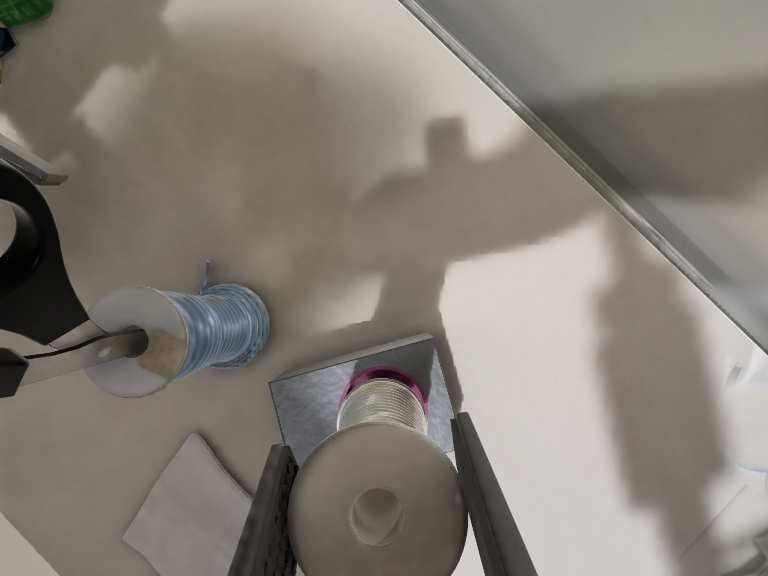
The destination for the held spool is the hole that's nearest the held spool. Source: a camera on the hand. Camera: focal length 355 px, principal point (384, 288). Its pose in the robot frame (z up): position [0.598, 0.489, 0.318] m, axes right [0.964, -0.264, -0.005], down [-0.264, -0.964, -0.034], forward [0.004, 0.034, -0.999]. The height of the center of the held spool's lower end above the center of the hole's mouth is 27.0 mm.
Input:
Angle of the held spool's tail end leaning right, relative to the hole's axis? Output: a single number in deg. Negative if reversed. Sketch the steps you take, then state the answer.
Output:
Leading end at (382, 424)
50 mm back along its center line: (380, 453)
If it were straight, that would be at (381, 463)
The difference has a component of 0.6 px left
At about 2.24 px/mm, that's 0.6 / 2.24 = 0.3 mm
Its tail end leans asin(0.3 / 50) = 0° that way
Final answer: 0
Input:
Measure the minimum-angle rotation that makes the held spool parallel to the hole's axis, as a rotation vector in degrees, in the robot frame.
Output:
[5, -1, 0]
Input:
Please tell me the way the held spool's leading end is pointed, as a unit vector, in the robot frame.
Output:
[-0.02, -0.08, -1.00]
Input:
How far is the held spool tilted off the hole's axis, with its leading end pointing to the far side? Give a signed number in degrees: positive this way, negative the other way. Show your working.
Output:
Leading end at (382, 424)
50 mm back along its center line: (380, 453)
If it were straight, that would be at (381, 463)
The difference has a component of 9.7 px to the near side
At about 2.28 px/mm, that's 9.7 / 2.28 = 4.3 mm
Its tail end leans asin(4.3 / 50) = 5° that way, so its leading end points to the far side
Final answer: 5
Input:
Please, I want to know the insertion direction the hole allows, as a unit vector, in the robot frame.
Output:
[0.00, 0.00, -1.00]
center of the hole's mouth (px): (383, 410)
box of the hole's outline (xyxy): [342, 369, 424, 452]
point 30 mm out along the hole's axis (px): (383, 426)
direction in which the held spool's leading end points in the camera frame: [0.01, 0.12, 0.99]
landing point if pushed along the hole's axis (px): (382, 409)
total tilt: 5°
